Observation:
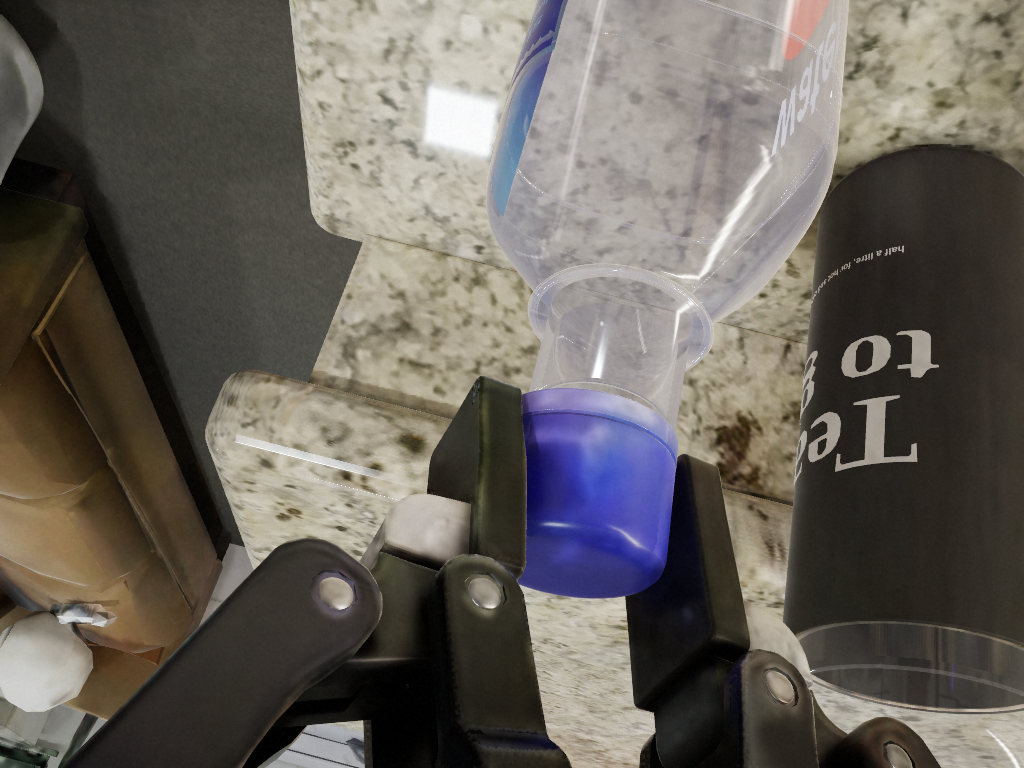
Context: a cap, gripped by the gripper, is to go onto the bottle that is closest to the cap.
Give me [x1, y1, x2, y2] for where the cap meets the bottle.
[370, 200, 740, 570]
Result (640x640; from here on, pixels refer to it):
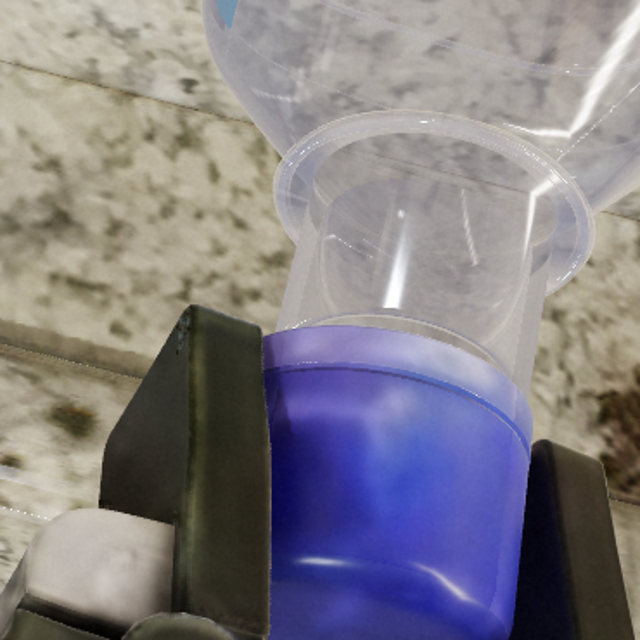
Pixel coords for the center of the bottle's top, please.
[397, 378]
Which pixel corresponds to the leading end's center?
[371, 407]
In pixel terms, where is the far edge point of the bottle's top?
[384, 437]
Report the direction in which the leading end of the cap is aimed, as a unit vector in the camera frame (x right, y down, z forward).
[0.16, -0.85, 0.51]
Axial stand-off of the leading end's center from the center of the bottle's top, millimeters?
3.9 mm
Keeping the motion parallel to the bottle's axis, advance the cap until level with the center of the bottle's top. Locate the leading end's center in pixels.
[379, 373]
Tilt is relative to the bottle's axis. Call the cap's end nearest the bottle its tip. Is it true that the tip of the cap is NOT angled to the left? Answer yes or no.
no
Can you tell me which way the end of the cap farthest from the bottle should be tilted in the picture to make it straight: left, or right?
Left
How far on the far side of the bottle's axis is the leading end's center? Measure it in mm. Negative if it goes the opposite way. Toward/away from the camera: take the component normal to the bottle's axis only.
-0.3
